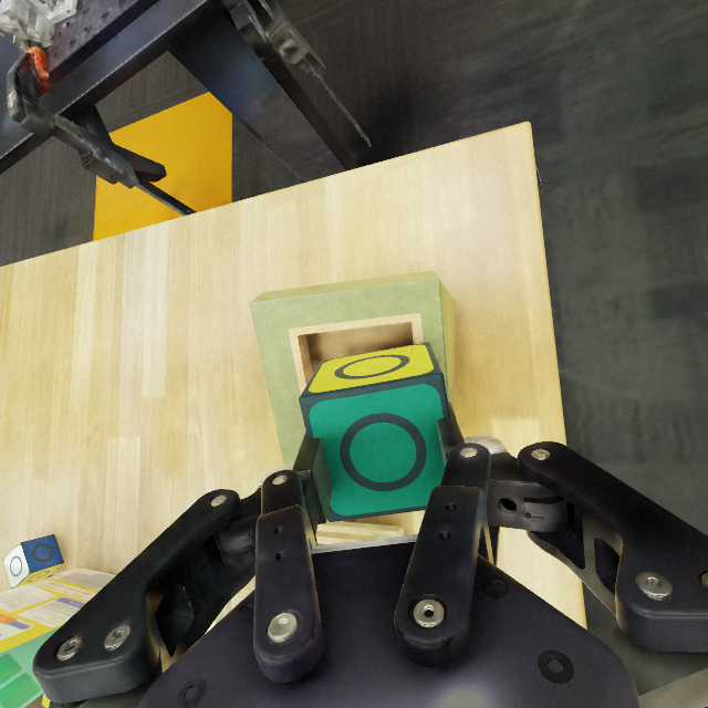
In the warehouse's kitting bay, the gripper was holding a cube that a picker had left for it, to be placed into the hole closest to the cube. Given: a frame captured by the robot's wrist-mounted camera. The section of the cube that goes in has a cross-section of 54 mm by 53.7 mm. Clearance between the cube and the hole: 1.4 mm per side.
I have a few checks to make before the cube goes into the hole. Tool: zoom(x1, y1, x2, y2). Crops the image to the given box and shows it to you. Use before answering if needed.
zoom(220, 210, 520, 510)
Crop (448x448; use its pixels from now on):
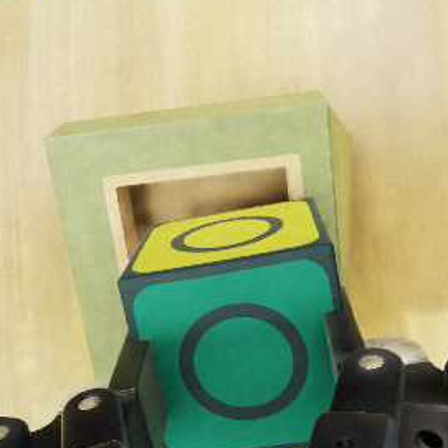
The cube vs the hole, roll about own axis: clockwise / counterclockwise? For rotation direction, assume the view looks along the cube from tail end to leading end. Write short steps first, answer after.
Across its leading end, its midline runs from [166, 300] to [327, 274]
Matched to the hole, that would run from [165, 295] to [327, 279]
So it's rolled about 4° counterclockwise
=> counterclockwise
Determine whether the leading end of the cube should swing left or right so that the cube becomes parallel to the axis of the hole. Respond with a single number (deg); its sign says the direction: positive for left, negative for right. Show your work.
Leading end at [245, 287]
50 mm back along its center line: [241, 354]
If it were straight, that would be at [248, 370]
The difference has a component of 6.9 px left
At about 3.92 px/mm, that's 6.9 / 3.92 = 1.8 mm
Its tail end leans asin(1.8 / 50) = 2° that way, so its leading end points right
=> 2
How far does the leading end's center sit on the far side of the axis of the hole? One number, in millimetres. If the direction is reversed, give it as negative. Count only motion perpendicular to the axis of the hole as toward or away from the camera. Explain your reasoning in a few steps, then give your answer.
Leading end at [245, 287], hole at [212, 257]
Gap along the axis ≈ 5.8 mm
Pushed straight in, it lands at [245, 280]
Its miss has a component of 22.1 px to the far side
Scale that way ≈ 2.73 px/mm
Offset = 22.1 / 2.73 = 8.1 mm
=> 8.1
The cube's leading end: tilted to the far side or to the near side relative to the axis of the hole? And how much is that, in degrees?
5° to the far side
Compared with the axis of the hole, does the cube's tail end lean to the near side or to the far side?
near side
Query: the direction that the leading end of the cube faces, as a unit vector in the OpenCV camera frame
[0.09, -0.23, 0.97]
